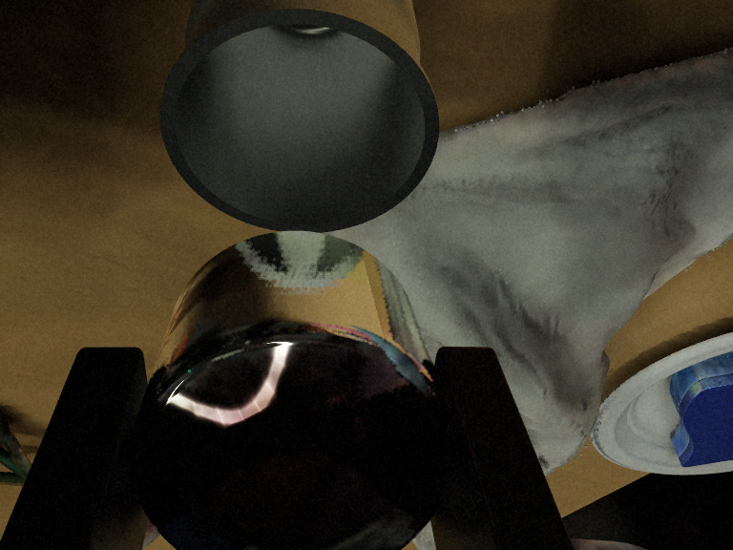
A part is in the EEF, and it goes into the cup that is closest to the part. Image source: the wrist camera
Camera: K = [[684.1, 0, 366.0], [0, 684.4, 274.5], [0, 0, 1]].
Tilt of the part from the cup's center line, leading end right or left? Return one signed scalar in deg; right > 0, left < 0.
-1
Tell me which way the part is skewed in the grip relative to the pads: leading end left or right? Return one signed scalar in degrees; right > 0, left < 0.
+1
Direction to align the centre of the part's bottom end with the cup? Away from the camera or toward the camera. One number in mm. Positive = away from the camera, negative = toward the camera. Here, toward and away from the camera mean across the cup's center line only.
+4.0
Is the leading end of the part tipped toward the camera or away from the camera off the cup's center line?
Away
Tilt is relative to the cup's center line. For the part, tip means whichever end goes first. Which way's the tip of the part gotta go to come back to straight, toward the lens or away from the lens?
Toward
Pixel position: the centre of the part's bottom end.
[295, 344]
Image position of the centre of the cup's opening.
[301, 136]
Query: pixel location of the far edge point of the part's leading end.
[292, 445]
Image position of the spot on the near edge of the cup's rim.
[305, 22]
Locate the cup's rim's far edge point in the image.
[298, 223]
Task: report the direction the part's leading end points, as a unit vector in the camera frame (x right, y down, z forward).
[-0.09, -0.39, 0.92]
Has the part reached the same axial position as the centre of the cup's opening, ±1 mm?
No
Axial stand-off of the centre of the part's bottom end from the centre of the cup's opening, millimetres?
55.3 mm
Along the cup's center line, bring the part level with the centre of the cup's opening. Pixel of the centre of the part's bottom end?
[303, 121]
